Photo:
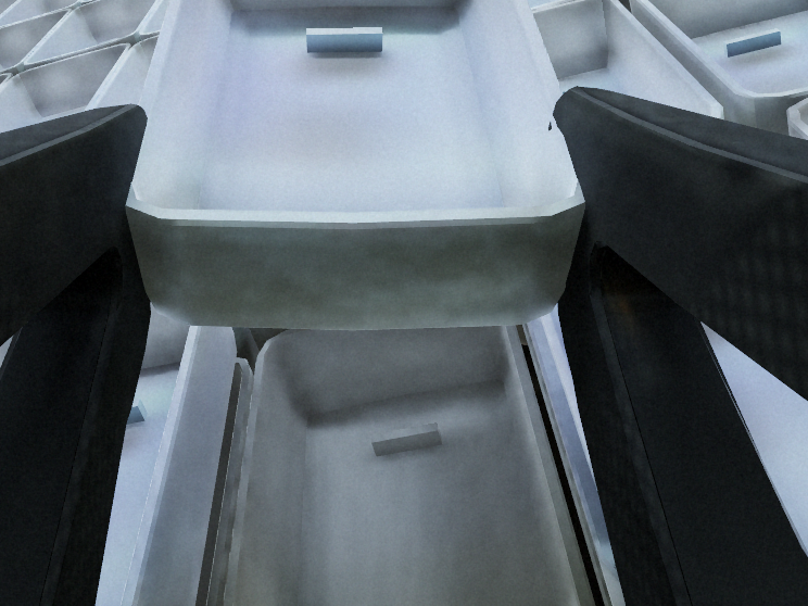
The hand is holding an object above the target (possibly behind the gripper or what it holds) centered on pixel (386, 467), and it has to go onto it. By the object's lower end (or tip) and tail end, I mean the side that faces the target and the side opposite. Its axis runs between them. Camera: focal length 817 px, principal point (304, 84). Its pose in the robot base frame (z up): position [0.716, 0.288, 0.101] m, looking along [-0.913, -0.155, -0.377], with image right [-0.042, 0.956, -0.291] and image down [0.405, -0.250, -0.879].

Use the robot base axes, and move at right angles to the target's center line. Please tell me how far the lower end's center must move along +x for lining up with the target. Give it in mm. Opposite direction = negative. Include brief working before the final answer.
Move right ≈ -7.9 mm, along [-0.18, 0.98, 0.00]
Move farther from the camera ≈ -11.8 mm, along [-0.98, -0.18, 0.00]
x: -7.9 × -0.18 + -11.8 × -0.98 = 13.0 mm
Answer: 13.0
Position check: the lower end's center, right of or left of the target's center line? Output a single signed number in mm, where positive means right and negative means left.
7.9
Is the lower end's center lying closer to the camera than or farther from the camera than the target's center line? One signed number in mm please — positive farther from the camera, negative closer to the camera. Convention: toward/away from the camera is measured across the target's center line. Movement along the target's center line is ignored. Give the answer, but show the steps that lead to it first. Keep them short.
Lower end at (347, 142), target at (386, 467)
Gap along the axis ≈ 37.7 mm
Pushed straight on, it lands at (422, 379)
Its miss has a component of 70.7 px farther from the camera
Scale that way ≈ 6.02 px/mm
Offset = 70.7 / 6.02 = 11.7 mm
Answer: 11.7
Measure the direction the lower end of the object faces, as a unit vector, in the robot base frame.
[-0.22, -0.26, -0.94]
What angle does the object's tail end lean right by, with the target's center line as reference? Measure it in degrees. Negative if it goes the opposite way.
12
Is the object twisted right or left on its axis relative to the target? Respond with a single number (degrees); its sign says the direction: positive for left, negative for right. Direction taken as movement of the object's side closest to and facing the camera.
1
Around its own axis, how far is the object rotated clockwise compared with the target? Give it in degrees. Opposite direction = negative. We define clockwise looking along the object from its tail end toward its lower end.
1
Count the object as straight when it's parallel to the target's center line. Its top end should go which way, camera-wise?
Away from the camera.
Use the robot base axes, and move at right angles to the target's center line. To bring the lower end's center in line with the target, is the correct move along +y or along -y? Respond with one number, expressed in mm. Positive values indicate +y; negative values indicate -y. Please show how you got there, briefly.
Move right ≈ -7.9 mm, along [-0.18, 0.98, 0.00]
Move farther from the camera ≈ -11.8 mm, along [-0.98, -0.18, 0.00]
y: -7.9 × 0.98 + -11.8 × -0.18 = -5.6 mm
Answer: -5.6
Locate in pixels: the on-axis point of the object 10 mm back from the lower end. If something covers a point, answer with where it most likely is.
(346, 74)
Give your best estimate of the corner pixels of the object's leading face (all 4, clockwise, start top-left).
(225, 20), (462, 16), (542, 339), (166, 340)
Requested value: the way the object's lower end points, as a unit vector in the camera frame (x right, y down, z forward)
[0.03, 0.80, 0.60]
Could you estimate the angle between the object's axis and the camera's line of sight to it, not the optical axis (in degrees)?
49
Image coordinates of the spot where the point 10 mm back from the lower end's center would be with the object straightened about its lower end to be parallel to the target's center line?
(323, 67)
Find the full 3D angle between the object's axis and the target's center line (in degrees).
20
